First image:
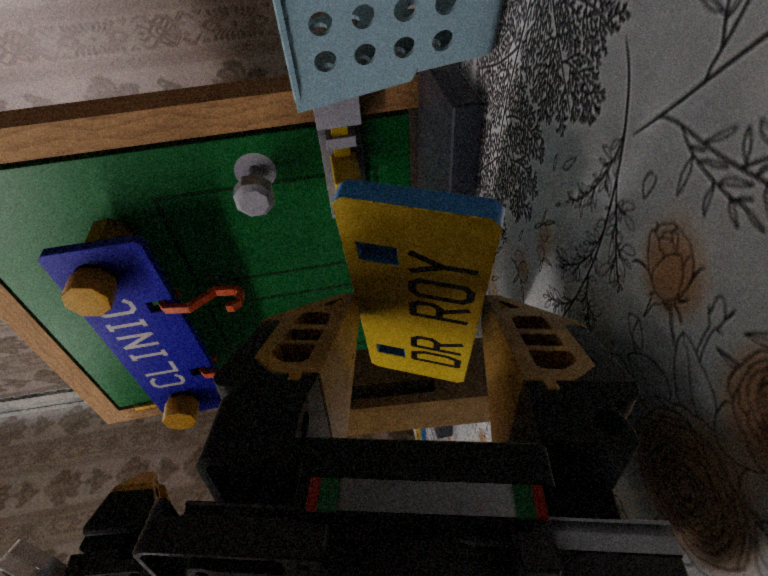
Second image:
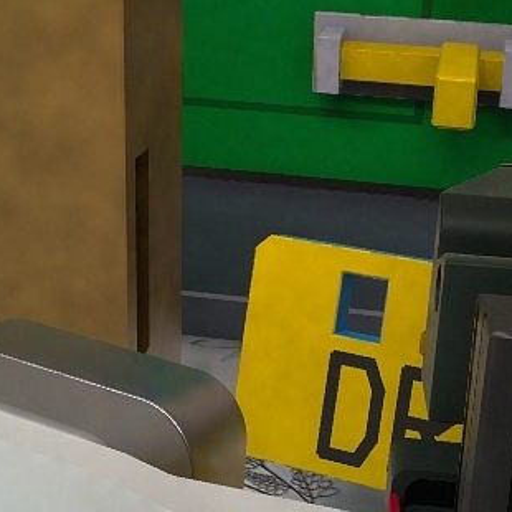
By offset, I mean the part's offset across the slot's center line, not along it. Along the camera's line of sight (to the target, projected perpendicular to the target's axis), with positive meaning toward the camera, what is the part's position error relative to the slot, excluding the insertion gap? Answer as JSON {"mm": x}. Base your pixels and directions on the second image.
{"mm": -3.2}
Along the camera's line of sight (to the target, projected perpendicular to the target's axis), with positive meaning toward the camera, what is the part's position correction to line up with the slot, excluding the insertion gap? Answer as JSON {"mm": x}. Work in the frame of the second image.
{"mm": 3.2}
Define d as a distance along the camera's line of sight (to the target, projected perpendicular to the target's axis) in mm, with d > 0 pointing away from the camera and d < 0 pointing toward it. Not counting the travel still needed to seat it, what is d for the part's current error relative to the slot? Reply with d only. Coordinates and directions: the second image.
3.2
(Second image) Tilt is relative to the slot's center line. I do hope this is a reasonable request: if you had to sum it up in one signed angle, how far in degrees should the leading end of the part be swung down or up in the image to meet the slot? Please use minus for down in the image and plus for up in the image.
-4°
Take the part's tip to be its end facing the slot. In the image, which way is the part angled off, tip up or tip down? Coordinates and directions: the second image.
Tip up
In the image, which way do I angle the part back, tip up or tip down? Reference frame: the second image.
Tip down
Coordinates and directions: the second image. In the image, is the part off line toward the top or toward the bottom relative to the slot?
Toward the bottom
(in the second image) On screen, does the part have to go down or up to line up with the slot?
Up
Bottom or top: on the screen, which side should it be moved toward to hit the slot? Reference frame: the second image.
top
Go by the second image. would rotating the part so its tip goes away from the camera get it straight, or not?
no
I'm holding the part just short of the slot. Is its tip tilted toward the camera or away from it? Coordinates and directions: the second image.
Away from the camera.
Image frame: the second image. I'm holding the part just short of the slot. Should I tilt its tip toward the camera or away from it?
Toward the camera.
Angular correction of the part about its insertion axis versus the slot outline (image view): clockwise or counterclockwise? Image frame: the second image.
counterclockwise
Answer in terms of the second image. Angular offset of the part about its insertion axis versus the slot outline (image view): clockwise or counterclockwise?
clockwise
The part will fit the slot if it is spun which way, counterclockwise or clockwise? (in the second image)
counterclockwise
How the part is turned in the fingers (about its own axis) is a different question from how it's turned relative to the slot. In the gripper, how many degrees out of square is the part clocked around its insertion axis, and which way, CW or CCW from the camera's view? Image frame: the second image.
11° CW
